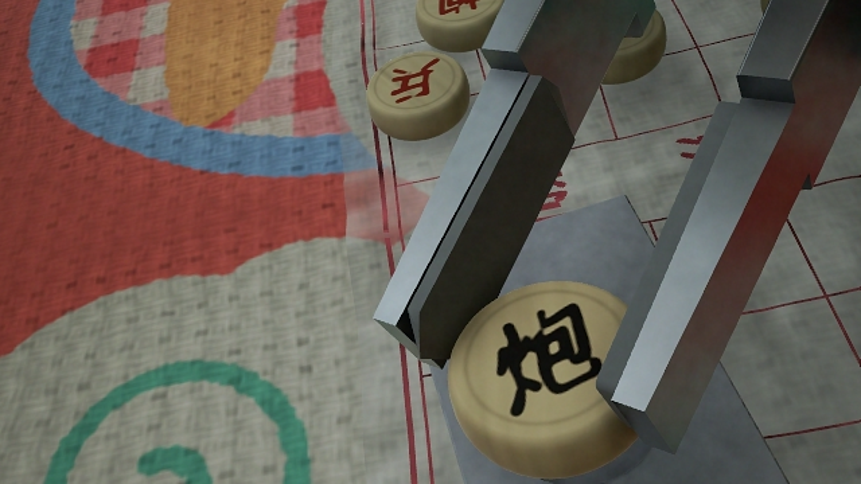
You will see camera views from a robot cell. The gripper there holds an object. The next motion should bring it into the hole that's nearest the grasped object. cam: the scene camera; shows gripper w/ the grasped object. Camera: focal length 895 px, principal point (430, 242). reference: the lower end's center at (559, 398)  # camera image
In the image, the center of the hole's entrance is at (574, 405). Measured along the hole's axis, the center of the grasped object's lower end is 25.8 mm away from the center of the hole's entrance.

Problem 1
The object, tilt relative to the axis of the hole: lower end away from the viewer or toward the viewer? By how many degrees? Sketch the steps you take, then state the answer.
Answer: If it were straight, the object would be seen about 30° from end-on
It's seen about 36° from end-on
Its rear end leans 36 - 30 = 6° away from the viewer, so its lower end points toward the viewer
So: Toward, 6 deg
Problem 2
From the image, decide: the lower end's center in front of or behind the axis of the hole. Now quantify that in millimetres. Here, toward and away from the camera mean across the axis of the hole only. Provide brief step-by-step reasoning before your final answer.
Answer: Lower end at (559, 398), hole at (574, 405)
Gap along the axis ≈ 25.8 mm
Pushed straight in, it lands at (570, 478)
Its miss has a component of 71.7 px toward the viewer
Scale that way ≈ 5.39 px/mm
Offset = 71.7 / 5.39 = 13.3 mm
So: In front, 13.3 mm
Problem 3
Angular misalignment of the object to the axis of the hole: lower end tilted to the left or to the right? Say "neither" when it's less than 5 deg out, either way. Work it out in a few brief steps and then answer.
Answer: Lower end at (559, 398)
10 mm back along its center line: (544, 357)
If it were straight, that would be at (554, 361)
The difference has a component of 8.6 px to the left
At about 7.45 px/mm, that's 8.6 / 7.45 = 1.2 mm
Its rear end leans asin(1.2 / 10) = 7° that way, so its lower end points to the right
So: Right
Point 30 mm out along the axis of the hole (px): (562, 305)
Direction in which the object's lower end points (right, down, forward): [0.29, 0.68, 0.67]
